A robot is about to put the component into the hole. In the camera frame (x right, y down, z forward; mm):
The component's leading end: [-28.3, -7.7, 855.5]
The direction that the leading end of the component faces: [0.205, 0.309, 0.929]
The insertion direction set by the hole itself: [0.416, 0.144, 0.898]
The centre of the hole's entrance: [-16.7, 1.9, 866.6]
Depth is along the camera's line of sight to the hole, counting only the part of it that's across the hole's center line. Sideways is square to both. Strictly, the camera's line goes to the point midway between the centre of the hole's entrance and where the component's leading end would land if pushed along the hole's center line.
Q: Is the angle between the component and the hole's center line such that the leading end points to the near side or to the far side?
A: far side
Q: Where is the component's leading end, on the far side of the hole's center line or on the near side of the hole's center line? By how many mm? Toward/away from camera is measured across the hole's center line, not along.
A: far side, 7.7 mm
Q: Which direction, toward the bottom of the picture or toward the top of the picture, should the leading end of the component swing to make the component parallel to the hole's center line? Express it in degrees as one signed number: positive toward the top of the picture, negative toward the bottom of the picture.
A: 13
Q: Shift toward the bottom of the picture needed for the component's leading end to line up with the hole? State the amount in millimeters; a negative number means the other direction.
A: 5.4
